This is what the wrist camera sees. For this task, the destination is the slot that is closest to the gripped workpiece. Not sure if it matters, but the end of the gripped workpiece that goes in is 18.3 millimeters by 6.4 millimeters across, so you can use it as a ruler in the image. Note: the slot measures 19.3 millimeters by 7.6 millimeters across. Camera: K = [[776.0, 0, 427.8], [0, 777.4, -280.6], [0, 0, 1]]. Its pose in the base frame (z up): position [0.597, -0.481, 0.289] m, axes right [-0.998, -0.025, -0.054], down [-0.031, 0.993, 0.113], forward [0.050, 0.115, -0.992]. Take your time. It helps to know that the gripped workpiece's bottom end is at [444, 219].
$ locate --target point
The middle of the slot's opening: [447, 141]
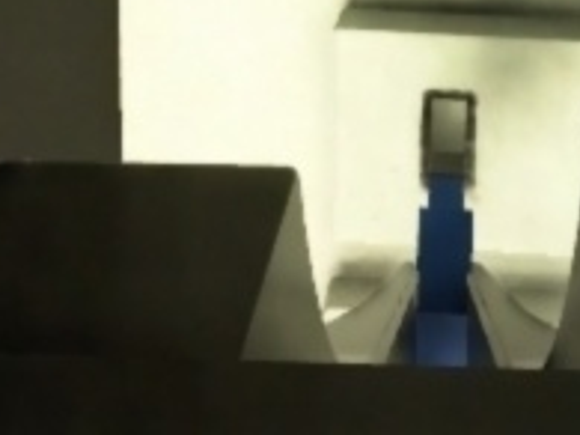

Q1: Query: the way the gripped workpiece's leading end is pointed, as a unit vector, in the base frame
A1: [0.01, 0.03, -1.00]
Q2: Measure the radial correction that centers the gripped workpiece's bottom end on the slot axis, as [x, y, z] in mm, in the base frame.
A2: [0.0, -2.4, 0.0]
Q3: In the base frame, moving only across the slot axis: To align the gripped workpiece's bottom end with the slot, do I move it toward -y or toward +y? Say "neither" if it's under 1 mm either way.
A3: -y
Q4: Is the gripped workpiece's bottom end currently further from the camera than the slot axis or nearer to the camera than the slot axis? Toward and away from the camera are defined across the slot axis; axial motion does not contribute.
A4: further
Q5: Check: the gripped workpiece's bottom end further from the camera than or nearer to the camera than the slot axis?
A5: further
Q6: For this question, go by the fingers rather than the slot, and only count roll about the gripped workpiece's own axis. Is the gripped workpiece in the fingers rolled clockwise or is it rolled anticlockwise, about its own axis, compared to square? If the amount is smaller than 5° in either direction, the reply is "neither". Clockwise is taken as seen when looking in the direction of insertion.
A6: neither
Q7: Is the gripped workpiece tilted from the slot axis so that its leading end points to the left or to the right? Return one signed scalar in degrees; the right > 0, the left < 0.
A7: -0.8
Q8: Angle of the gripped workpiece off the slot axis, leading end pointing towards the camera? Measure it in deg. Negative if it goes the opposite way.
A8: -1.5
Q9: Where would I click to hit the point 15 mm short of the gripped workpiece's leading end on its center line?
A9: [442, 282]
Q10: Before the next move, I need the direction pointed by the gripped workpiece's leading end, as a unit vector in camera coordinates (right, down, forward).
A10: [0.04, -0.09, 1.00]
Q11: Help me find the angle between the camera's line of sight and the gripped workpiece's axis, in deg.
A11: 37.8°
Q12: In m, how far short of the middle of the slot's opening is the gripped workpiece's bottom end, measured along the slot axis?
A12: 0.0190 m
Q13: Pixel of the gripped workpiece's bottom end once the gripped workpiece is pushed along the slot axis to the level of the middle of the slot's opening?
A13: [447, 152]
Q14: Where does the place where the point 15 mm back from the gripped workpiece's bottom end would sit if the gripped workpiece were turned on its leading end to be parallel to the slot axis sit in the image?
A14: [441, 284]
